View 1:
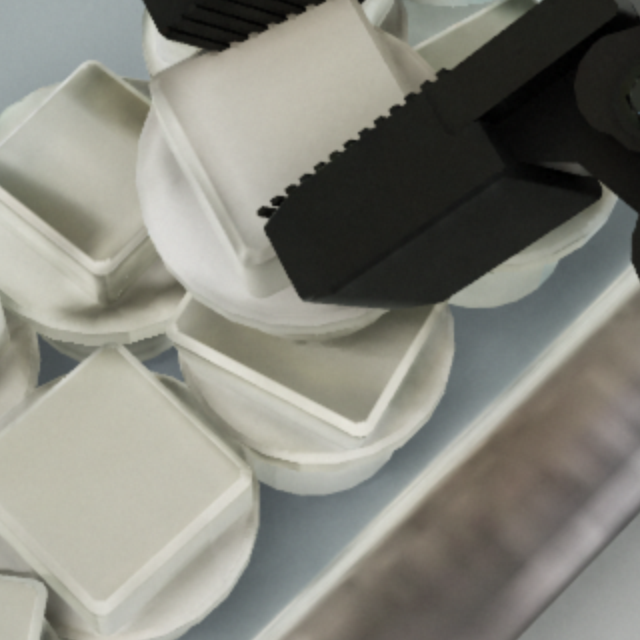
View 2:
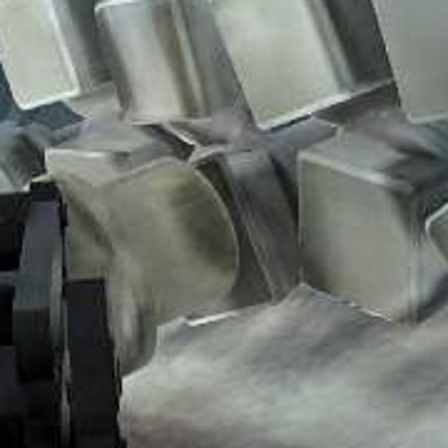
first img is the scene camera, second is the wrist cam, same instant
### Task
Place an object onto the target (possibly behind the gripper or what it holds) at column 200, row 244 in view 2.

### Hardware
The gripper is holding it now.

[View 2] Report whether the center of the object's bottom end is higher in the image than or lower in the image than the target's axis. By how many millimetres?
2.4 mm higher
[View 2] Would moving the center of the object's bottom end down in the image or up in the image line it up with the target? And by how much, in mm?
2.4 mm down
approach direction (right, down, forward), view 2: [0.74, -0.33, 0.59]
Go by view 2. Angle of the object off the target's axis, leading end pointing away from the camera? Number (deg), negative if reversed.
-10
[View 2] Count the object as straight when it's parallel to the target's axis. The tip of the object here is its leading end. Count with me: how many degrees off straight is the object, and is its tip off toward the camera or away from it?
10 degrees, toward the camera.
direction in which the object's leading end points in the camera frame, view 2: [0.82, -0.37, 0.44]
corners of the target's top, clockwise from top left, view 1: (274, 151), (477, 251), (366, 439), (158, 331)
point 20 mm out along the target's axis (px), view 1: (324, 180)
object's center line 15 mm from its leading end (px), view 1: (303, 181)
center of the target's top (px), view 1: (319, 291)
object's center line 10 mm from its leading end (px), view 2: (133, 253)
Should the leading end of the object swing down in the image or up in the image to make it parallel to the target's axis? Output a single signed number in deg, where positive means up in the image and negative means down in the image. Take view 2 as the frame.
-1
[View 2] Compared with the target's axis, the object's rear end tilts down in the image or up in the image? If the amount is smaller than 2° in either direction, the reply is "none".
none
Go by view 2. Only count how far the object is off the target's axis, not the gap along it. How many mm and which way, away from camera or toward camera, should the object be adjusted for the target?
3.4 mm away from the camera.
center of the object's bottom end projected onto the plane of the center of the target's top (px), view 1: (310, 249)
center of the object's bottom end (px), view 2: (197, 225)
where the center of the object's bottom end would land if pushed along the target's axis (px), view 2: (207, 220)
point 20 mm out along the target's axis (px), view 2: (83, 295)
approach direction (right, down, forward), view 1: [0.00, 0.38, 0.92]
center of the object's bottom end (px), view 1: (311, 240)
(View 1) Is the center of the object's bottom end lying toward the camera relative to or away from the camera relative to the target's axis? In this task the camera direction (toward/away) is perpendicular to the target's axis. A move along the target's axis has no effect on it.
away
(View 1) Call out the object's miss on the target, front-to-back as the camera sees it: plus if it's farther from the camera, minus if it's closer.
+4.1 mm
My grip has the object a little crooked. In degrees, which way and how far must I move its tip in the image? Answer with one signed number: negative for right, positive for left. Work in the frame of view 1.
3°
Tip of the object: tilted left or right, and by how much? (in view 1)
Right by 3°
